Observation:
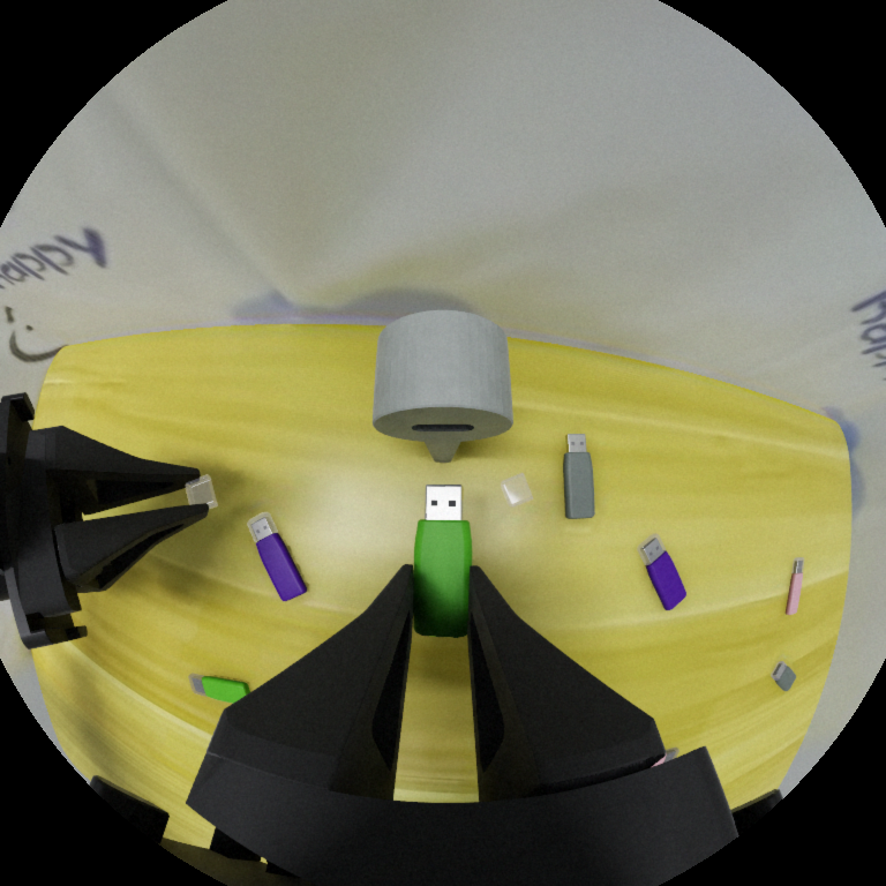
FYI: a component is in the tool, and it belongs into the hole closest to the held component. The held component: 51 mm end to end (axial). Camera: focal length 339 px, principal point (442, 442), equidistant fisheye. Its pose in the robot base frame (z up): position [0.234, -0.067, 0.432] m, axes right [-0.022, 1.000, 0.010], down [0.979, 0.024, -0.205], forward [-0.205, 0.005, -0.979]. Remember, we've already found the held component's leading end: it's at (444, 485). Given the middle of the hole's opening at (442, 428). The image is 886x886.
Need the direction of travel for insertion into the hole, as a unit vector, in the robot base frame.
[-1.00, -0.03, 0.00]

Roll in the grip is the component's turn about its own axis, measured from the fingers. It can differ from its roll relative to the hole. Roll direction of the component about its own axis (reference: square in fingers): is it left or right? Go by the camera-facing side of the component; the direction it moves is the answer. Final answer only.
left

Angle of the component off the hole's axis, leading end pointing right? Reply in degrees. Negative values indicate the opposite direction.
+1

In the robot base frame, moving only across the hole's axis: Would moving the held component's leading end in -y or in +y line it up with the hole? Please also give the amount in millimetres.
-y, 0.5 mm

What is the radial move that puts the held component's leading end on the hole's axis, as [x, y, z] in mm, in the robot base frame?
[0.0, -0.5, -0.1]

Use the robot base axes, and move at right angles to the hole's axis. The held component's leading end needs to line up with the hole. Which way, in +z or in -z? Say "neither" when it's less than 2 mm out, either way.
neither

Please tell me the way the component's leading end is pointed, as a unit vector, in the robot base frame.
[-1.00, 0.00, 0.00]

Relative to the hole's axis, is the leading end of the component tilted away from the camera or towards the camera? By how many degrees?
0°
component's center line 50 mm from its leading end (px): (441, 632)
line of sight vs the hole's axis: 76°
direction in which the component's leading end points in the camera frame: [0.02, -0.98, 0.21]

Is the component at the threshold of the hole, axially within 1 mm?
no
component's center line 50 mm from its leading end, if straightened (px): (445, 632)
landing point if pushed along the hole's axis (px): (444, 427)
